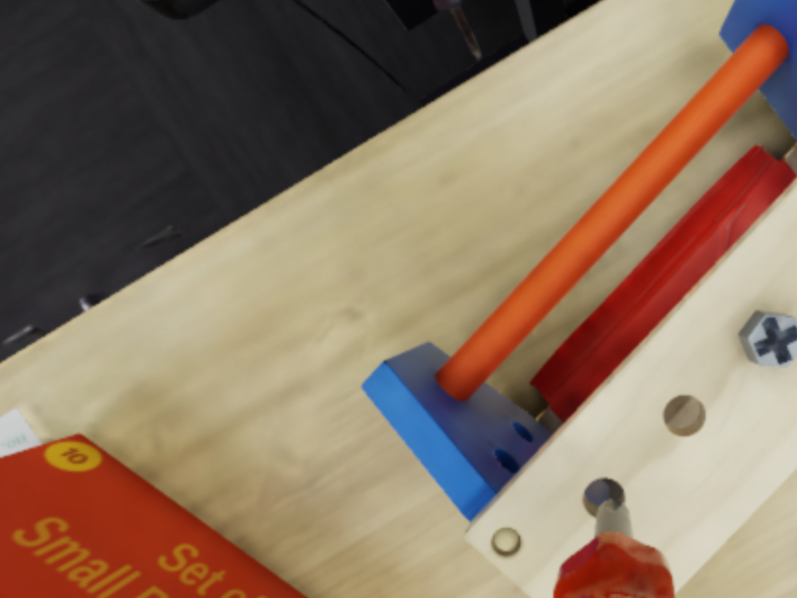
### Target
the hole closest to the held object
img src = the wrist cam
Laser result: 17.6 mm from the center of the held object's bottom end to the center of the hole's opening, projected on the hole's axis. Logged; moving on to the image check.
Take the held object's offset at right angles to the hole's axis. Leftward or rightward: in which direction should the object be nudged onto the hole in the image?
Leftward
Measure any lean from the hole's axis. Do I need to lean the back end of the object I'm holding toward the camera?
No.
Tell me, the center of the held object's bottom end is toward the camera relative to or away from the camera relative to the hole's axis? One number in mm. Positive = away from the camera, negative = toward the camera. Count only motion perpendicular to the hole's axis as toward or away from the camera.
-5.9
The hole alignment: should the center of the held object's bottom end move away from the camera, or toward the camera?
Away
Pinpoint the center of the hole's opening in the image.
(604, 498)
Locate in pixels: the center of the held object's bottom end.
(612, 505)
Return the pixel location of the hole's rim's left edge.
(583, 500)
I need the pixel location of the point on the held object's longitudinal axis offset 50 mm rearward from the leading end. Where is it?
(615, 585)
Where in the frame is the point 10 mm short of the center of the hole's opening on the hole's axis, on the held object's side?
(604, 512)
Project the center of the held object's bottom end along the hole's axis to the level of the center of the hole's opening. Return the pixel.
(610, 481)
